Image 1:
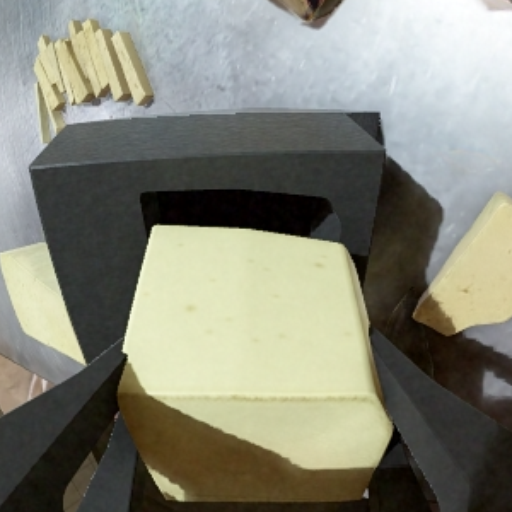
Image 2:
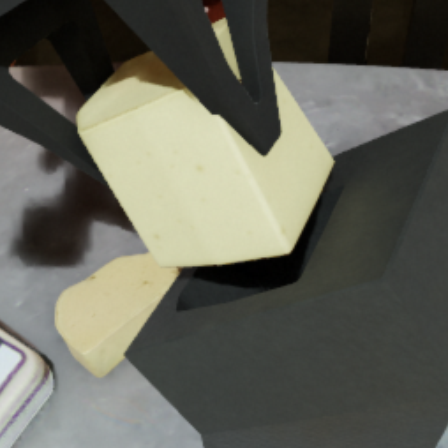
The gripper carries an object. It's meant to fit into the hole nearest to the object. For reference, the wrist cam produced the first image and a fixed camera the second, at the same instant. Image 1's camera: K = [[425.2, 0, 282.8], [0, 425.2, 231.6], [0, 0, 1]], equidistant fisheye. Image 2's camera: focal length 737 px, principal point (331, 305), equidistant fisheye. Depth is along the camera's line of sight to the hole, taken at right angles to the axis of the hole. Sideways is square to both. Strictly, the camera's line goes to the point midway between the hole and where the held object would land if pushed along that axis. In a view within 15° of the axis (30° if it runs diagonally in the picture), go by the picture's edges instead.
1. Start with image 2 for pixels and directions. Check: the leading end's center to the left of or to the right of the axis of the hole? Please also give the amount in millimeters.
right, 3.6 mm
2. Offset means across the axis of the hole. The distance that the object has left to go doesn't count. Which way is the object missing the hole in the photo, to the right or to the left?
It's missing it to the right.
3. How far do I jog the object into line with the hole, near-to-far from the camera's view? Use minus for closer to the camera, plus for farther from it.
-7.4 mm
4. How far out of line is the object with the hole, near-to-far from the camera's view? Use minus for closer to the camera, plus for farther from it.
+7.4 mm
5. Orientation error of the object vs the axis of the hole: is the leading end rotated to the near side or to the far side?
far side
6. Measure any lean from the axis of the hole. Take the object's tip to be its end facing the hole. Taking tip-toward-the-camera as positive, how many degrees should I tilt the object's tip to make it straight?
7.1 degrees
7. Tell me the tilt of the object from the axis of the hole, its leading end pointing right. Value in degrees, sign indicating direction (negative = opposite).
-5.9
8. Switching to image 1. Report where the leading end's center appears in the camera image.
(257, 293)
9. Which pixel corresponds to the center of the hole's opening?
(245, 257)
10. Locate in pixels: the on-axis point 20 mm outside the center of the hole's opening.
(253, 295)
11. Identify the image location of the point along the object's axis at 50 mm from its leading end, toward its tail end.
(252, 424)
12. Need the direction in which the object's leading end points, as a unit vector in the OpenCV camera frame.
[-0.02, -0.50, 0.87]
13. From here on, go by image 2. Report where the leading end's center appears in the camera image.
(240, 220)
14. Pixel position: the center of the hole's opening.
(253, 254)
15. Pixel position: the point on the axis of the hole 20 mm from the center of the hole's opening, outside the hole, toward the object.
(217, 208)
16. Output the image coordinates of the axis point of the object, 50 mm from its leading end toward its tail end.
(165, 96)
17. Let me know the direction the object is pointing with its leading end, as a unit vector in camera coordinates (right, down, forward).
[0.42, 0.72, 0.55]
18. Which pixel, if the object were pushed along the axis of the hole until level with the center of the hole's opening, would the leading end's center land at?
(257, 241)
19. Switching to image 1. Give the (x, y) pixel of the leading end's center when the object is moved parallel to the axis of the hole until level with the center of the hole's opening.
(253, 275)
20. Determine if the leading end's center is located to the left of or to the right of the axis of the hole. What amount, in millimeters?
right, 1.2 mm
